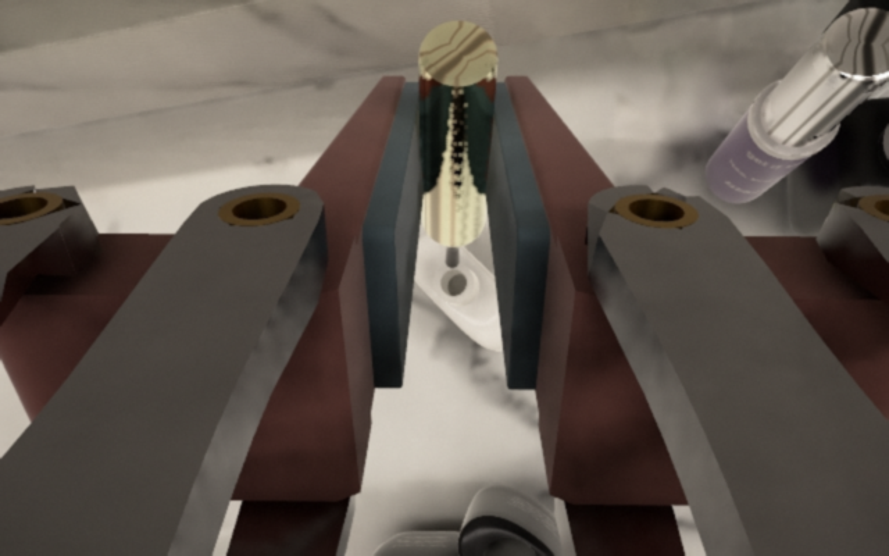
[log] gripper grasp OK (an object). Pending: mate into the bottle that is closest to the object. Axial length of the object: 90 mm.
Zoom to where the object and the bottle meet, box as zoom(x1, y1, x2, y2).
zoom(380, 190, 520, 330)
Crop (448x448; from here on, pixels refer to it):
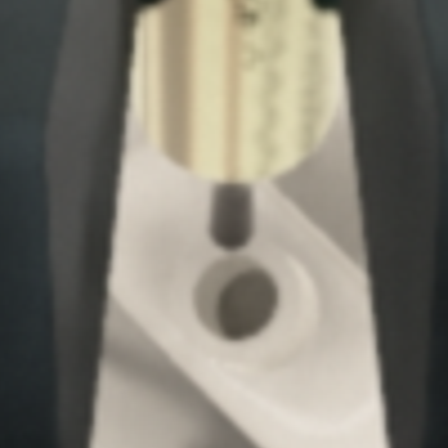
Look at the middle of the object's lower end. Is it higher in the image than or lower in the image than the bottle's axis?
Higher
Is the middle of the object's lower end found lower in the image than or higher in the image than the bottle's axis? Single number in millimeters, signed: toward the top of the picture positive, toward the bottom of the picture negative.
5.9
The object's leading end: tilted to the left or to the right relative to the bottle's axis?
Left
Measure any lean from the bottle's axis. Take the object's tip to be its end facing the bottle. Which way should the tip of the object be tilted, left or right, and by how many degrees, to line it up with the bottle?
Right, 10.6 degrees
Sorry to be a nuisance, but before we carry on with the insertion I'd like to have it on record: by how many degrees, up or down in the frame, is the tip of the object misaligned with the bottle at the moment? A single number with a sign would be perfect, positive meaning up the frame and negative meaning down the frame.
-8.6°
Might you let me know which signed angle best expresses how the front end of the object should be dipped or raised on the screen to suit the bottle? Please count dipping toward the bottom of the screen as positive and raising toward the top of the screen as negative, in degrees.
-8.6°
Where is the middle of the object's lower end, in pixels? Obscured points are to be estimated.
(231, 227)
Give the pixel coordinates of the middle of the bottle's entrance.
(235, 297)
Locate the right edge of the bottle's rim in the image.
(278, 297)
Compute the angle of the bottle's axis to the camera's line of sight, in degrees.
11.8
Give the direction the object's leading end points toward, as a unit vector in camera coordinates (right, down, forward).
[0.00, 0.26, 0.97]
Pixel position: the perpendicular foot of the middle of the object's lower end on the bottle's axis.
(234, 297)
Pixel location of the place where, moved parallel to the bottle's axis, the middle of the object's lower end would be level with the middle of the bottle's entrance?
(232, 228)
